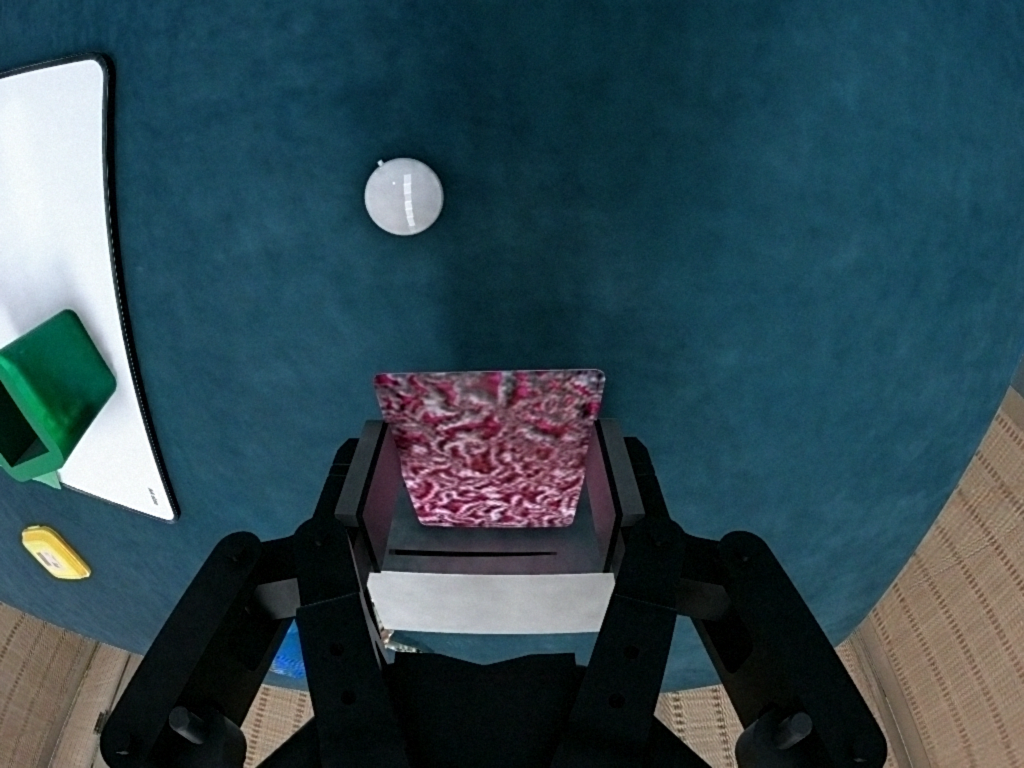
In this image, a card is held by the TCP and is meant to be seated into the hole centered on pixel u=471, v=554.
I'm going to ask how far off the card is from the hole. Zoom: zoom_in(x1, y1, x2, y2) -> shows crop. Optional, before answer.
zoom_in(300, 180, 730, 610)
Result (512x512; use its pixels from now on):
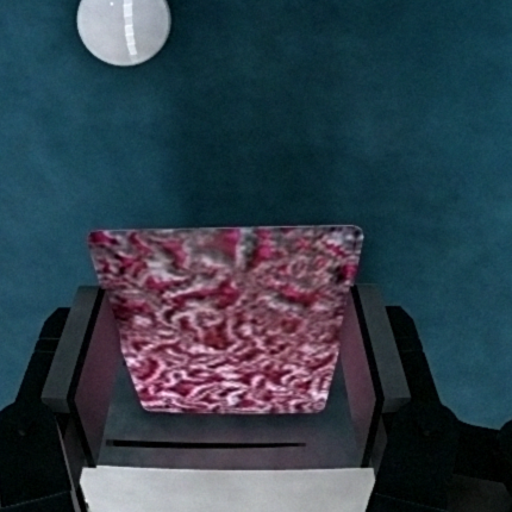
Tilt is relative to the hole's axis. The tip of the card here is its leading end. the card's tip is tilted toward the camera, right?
no
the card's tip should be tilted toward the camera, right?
yes
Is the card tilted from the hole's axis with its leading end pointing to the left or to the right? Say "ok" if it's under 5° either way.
ok
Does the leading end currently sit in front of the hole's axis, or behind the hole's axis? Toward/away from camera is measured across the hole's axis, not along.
behind
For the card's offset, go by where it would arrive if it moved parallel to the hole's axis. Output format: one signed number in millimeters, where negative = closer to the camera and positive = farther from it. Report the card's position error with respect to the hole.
8.6
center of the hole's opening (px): (204, 445)
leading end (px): (233, 412)
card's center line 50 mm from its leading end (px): (228, 326)
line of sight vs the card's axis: 25°
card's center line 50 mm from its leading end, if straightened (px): (229, 288)
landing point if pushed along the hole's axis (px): (233, 422)
